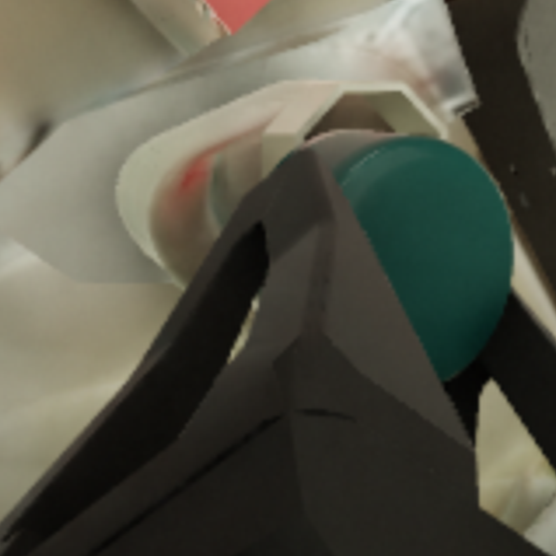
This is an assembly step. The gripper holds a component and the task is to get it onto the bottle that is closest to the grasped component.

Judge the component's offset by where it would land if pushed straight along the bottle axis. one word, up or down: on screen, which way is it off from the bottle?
down

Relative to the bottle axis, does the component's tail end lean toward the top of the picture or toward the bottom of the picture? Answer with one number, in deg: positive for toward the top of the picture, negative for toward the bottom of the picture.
-2.1

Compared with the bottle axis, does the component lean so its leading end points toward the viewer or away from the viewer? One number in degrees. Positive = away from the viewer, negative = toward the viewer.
-7.4

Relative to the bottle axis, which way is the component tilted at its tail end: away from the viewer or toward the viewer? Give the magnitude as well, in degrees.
Away, 7.4°

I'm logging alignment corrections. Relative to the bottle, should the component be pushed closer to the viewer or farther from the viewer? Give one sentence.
It should be pushed farther from the viewer.

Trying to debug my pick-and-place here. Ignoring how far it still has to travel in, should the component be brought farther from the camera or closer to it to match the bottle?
Farther

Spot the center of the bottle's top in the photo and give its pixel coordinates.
(374, 167)

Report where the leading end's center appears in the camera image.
(346, 243)

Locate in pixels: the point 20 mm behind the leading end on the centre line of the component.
(412, 261)

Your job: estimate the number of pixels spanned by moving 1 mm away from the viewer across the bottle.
5.5

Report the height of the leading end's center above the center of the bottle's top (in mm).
4.9 mm

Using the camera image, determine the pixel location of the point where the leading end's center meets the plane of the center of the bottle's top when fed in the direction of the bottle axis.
(335, 241)

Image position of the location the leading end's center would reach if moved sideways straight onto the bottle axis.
(386, 167)
